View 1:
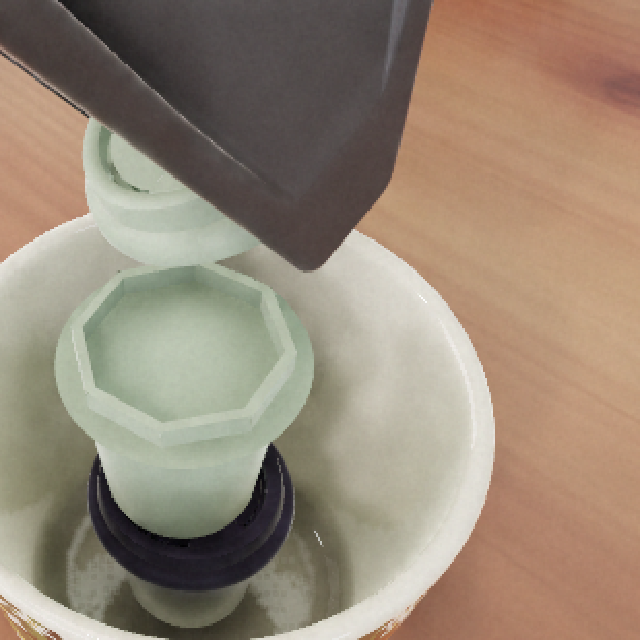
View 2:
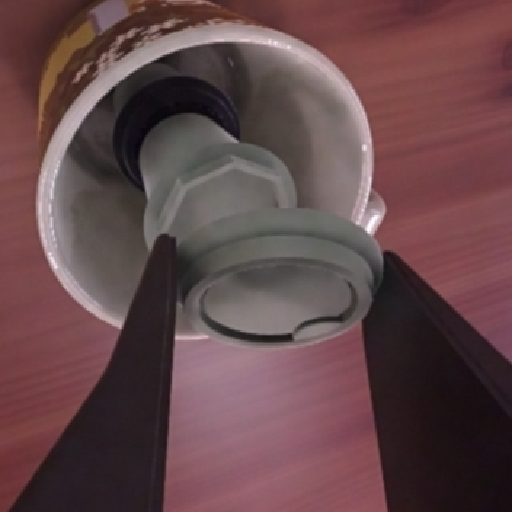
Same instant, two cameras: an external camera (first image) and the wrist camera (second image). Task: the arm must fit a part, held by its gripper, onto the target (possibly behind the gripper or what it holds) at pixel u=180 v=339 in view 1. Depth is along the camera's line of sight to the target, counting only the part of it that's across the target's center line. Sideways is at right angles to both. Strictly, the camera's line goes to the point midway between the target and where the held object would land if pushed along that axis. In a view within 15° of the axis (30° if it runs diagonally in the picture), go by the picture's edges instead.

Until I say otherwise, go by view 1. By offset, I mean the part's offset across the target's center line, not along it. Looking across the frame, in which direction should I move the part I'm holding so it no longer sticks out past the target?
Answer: To the left.
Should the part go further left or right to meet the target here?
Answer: left
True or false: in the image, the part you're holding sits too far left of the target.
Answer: False
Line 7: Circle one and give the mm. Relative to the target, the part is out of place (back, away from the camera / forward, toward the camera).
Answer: Back, away from the camera, 7.1 mm
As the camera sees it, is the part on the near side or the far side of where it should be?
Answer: the far side
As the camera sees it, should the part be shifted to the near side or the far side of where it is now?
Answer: the near side
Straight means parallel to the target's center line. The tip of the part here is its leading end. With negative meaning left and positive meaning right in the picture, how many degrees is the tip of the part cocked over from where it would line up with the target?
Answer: 29°
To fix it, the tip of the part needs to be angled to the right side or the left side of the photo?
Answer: It needs to be angled to the left side.
